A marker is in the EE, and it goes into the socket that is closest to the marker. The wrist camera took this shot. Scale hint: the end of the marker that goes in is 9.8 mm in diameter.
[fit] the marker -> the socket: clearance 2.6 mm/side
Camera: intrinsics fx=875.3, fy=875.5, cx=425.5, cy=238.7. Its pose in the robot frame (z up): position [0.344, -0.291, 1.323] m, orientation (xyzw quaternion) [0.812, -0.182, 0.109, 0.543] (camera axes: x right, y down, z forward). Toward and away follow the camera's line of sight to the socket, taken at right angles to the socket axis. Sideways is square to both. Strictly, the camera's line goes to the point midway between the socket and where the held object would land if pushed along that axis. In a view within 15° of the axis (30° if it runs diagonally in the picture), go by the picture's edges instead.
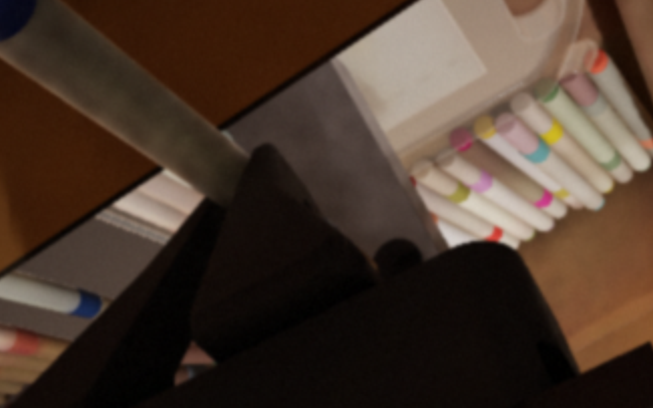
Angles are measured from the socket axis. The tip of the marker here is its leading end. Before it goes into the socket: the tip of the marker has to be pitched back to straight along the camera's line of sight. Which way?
Toward the lens
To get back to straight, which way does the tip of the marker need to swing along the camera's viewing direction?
Toward the camera
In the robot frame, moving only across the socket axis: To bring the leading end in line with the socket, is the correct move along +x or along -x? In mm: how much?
+x, 3.8 mm
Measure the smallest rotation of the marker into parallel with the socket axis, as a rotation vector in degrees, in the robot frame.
[1, 0, 5]
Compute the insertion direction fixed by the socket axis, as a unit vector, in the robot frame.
[0.20, -0.98, 0.00]
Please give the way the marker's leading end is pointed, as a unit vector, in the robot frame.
[0.12, -0.99, 0.02]
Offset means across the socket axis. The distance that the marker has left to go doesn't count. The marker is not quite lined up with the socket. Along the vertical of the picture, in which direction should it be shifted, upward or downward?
Upward
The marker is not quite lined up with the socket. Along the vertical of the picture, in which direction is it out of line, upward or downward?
Downward
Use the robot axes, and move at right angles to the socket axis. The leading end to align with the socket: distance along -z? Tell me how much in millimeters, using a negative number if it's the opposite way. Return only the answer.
6.3
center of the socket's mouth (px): [396, 264]
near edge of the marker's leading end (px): [377, 284]
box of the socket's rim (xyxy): [371, 238, 422, 291]
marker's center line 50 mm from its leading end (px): [271, 208]
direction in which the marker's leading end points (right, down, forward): [0.29, 0.31, 0.91]
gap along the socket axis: 20.1 mm
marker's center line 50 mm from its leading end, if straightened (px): [255, 221]
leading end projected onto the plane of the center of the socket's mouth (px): [392, 291]
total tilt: 5°
